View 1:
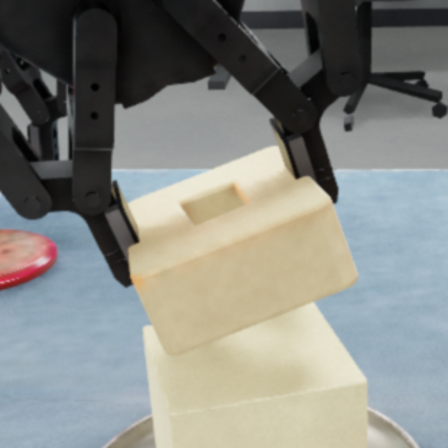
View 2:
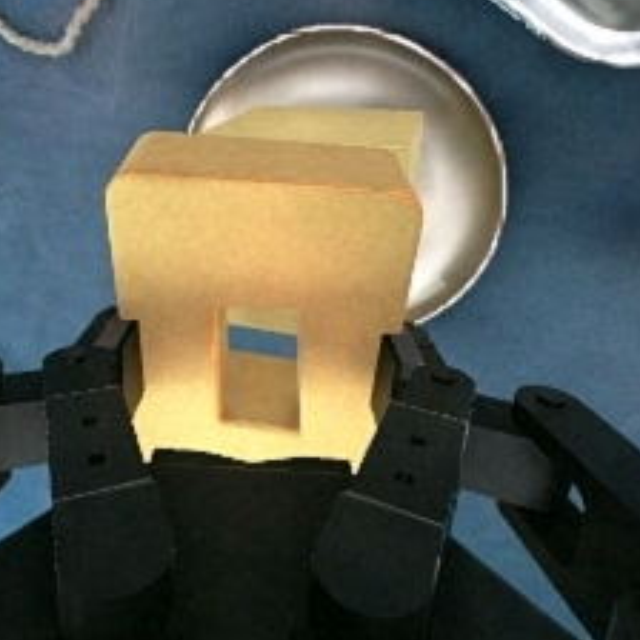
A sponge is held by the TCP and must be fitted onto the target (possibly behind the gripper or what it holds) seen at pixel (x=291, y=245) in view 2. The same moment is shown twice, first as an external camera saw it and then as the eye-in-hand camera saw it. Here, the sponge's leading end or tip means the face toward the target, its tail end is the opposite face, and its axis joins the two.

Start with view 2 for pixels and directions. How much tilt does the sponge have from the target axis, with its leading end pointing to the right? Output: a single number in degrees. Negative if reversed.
-16.7

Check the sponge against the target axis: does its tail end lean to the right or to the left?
right

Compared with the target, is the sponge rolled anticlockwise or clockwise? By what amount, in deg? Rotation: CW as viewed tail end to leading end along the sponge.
clockwise, 4.2°

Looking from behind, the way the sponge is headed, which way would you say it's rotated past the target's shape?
Clockwise.

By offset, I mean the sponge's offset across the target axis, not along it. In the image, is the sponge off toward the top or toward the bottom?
Bottom

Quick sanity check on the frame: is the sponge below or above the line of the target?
Below

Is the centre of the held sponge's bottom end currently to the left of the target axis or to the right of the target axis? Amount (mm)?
left, 2 mm

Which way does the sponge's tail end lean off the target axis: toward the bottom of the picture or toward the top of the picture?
down
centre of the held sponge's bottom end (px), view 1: (245, 276)
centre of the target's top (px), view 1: (248, 351)
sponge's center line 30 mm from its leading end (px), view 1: (215, 201)
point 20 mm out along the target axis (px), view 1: (245, 302)
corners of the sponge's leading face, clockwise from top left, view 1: (153, 270), (305, 209), (362, 283), (167, 363)
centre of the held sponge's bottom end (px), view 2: (260, 302)
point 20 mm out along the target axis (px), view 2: (273, 270)
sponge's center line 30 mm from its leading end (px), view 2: (256, 373)
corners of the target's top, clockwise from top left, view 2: (189, 134), (410, 147), (392, 354), (200, 320)
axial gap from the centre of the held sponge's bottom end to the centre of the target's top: 27 mm
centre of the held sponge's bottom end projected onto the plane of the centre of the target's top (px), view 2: (285, 265)
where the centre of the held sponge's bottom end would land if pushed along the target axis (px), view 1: (249, 341)
